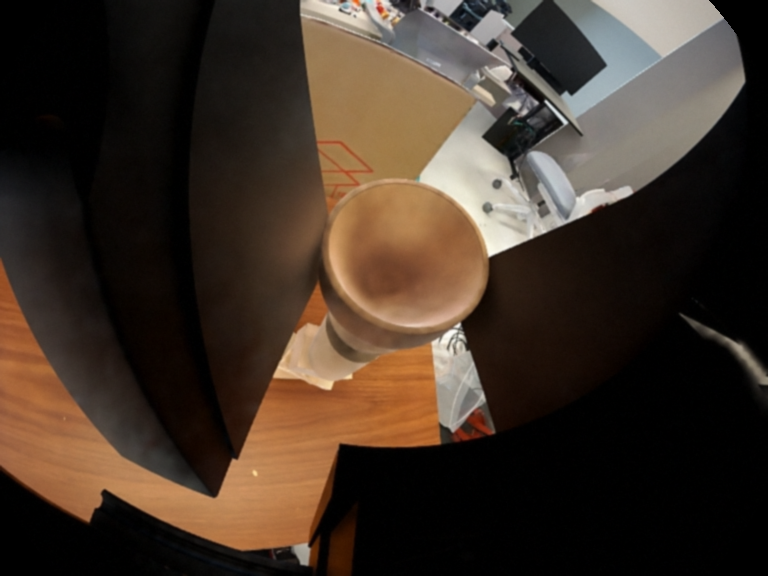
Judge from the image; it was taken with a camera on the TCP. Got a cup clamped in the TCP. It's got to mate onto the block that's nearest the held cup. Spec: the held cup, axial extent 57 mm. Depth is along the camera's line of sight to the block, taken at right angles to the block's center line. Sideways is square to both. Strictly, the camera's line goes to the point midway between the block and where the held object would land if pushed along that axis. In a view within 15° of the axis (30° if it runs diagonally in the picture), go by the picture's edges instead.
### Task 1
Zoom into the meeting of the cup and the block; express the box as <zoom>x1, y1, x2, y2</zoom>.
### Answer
<zoom>240, 140, 510, 410</zoom>
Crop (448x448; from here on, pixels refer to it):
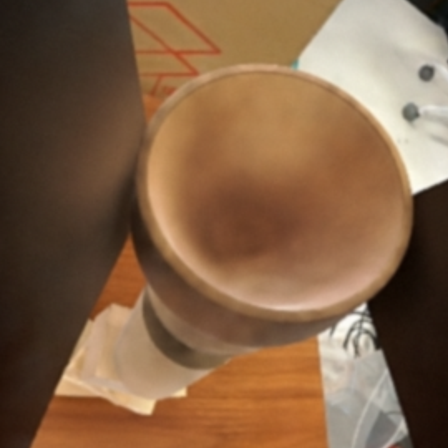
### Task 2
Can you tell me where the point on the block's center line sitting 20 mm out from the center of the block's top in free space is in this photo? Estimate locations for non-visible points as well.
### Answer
[235, 294]
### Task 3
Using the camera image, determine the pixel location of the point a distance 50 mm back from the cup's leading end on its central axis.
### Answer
[273, 197]
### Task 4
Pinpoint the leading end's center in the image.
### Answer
[225, 278]
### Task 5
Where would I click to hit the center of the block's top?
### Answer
[198, 311]
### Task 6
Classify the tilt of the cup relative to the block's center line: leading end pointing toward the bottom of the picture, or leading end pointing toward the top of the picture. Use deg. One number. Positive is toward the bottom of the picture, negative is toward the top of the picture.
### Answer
+9
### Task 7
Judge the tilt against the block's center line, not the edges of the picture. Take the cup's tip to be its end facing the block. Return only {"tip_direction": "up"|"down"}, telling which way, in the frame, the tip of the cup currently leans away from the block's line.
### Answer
{"tip_direction": "down"}
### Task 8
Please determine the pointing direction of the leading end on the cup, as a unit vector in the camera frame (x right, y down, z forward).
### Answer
[-0.19, 0.33, 0.92]
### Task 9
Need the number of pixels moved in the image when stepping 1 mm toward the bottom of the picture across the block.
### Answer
3.8
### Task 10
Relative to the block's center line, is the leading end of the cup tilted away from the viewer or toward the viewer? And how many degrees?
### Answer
Away, 17°
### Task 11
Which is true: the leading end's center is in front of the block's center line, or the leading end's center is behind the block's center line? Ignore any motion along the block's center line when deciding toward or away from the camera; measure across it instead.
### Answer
Behind
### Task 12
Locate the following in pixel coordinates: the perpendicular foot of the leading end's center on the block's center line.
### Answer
[211, 305]
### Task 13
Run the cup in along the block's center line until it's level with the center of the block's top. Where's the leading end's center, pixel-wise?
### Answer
[212, 285]
